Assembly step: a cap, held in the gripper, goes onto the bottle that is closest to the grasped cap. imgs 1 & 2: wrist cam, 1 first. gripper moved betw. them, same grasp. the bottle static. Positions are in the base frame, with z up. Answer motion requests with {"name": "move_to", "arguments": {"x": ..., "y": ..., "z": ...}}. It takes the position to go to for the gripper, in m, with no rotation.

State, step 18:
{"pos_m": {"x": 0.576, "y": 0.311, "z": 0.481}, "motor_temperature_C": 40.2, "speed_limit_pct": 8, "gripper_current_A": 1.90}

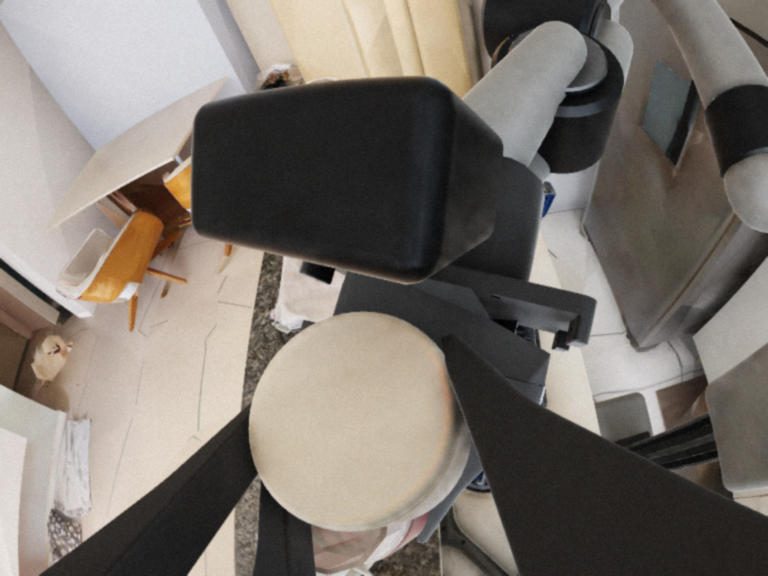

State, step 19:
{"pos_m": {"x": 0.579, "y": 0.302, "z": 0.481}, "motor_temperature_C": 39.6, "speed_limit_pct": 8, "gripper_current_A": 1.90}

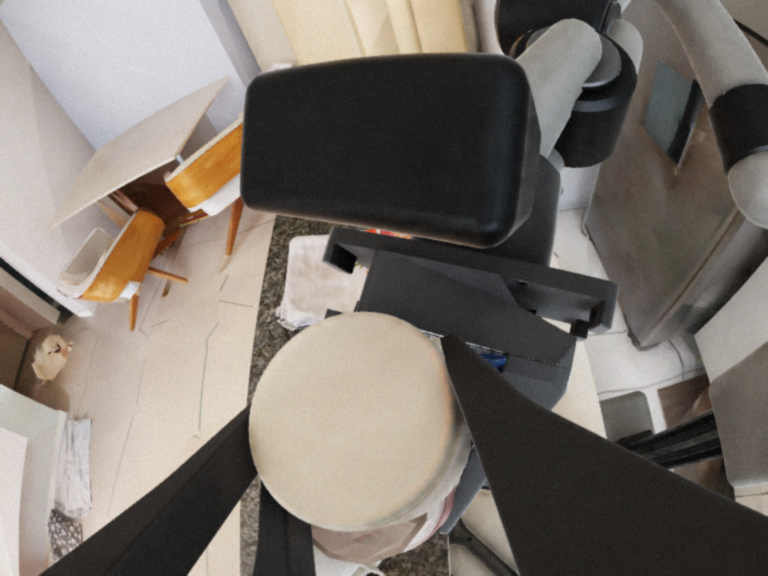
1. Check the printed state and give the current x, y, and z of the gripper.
{"x": 0.579, "y": 0.302, "z": 0.481}
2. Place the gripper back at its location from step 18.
{"name": "move_to", "arguments": {"x": 0.576, "y": 0.311, "z": 0.481}}
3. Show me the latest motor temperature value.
39.6 C
